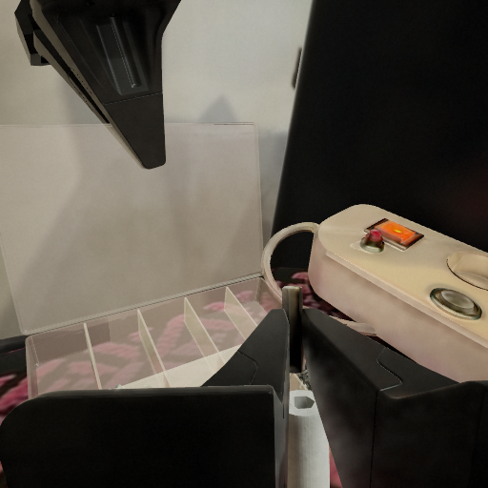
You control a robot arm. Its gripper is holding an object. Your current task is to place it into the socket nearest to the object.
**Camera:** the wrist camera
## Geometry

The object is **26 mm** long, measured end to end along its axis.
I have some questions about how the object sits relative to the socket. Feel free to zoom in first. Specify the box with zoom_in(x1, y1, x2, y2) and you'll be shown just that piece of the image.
zoom_in(230, 270, 410, 450)
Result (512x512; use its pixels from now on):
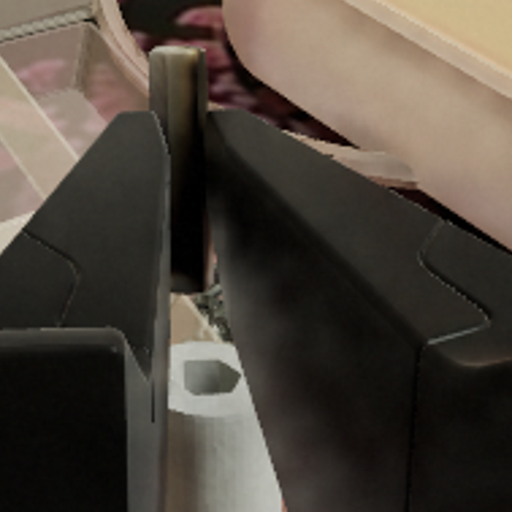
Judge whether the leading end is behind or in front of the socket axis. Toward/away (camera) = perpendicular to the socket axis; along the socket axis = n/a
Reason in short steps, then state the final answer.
Leading end at [185, 286], socket at [206, 376]
Gap along the axis ≈ 11.2 mm
Pushed straight in, it lands at [188, 384]
Its miss has a component of 8.1 px toward the viewer
Scale that way ≈ 4.87 px/mm
Offset = 8.1 / 4.87 = 1.7 mm
So: In front
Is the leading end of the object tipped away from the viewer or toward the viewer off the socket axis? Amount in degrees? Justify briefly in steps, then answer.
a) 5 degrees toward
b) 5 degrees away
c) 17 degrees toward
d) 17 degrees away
Leading end at [185, 286]
20 mm back along its center line: [178, 103]
If it were straight, that would be at [179, 107]
The difference has a component of 4.2 px away from the viewer
At about 2.47 px/mm, that's 4.2 / 2.47 = 1.7 mm
Its back end leans asin(1.7 / 20) = 5° that way, so its leading end points toward the viewer
So: a
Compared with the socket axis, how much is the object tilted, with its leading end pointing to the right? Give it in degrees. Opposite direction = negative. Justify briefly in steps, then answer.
Leading end at [185, 286]
20 mm back along its center line: [178, 103]
If it were straight, that would be at [179, 107]
The difference has a component of 0.6 px to the left
At about 9.3 px/mm, that's 0.6 / 9.3 = 0.1 mm
Its back end leans asin(0.1 / 20) = 0° that way
So: 0
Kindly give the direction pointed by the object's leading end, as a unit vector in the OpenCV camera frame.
[0.04, 1.00, 0.00]
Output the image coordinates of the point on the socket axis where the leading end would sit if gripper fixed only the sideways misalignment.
[203, 280]
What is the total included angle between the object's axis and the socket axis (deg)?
5 degrees
